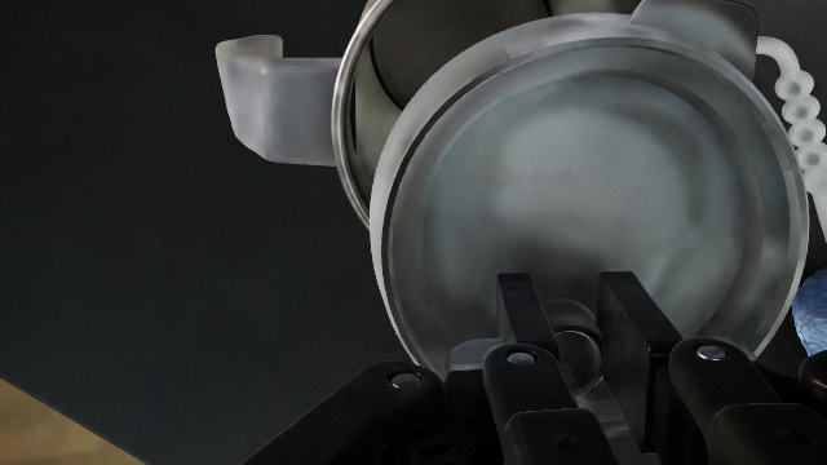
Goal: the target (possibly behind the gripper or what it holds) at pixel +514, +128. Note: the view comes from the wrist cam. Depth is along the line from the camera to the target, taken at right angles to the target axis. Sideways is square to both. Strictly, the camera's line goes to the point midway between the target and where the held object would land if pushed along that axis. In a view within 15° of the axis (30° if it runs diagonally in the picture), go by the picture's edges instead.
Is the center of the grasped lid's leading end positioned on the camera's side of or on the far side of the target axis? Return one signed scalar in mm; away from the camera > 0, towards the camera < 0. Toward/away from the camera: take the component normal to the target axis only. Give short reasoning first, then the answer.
Leading end at (574, 223), target at (514, 128)
Gap along the axis ≈ 4.4 mm
Pushed straight on, it lands at (570, 217)
Its miss has a component of 105.8 px away from the camera
Scale that way ≈ 4.15 px/mm
Offset = 105.8 / 4.15 = 25.5 mm
Answer: 25.5
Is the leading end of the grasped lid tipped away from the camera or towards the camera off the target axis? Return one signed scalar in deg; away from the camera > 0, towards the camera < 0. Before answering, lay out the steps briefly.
If it were straight, the grasped lid would be seen about 21° from end-on
It's seen about 21° from end-on
Its tail end leans 21 - 21 = 0°
Answer: 0
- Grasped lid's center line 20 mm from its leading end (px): (593, 252)
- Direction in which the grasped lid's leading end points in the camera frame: [-0.01, -0.31, 0.95]
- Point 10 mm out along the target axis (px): (519, 136)
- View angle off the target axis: 13 degrees
